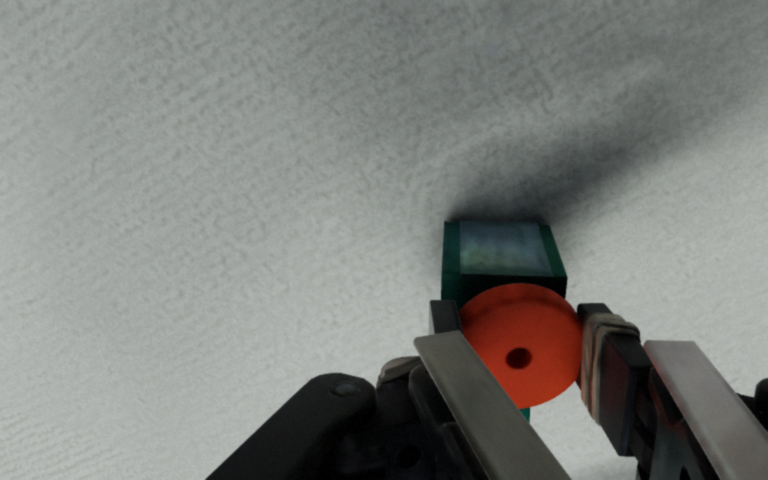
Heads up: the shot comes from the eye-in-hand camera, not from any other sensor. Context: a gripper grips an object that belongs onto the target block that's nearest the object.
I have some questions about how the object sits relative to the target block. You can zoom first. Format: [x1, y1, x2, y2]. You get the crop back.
[380, 220, 630, 470]
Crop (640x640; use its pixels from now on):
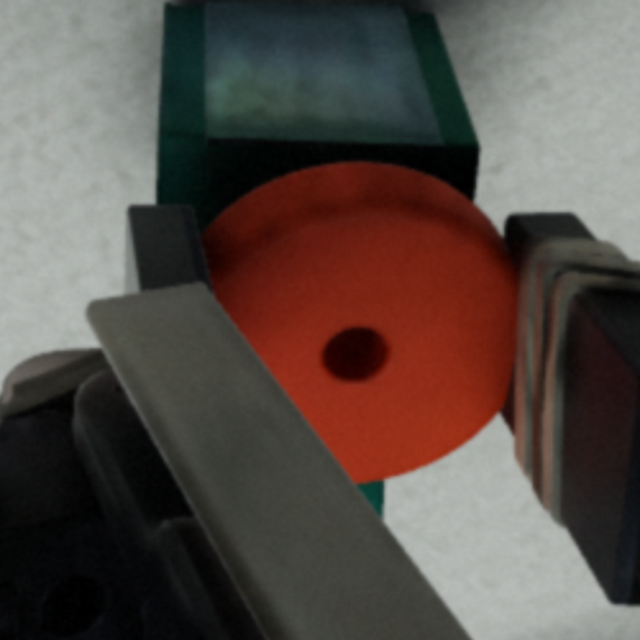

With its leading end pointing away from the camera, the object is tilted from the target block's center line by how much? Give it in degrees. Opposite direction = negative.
-4

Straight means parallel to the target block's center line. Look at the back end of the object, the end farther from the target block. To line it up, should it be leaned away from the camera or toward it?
Toward it

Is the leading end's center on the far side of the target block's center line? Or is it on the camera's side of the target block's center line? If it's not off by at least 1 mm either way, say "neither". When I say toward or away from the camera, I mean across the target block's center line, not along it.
far side

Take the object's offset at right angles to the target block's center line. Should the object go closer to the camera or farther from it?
Closer

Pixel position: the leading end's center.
(339, 301)

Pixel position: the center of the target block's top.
(312, 243)

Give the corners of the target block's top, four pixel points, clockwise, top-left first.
(160, 134), (481, 145), (458, 348), (155, 334)

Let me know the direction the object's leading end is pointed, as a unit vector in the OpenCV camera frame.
[-0.01, -0.46, 0.89]

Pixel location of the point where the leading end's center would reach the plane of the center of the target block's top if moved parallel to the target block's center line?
(332, 252)
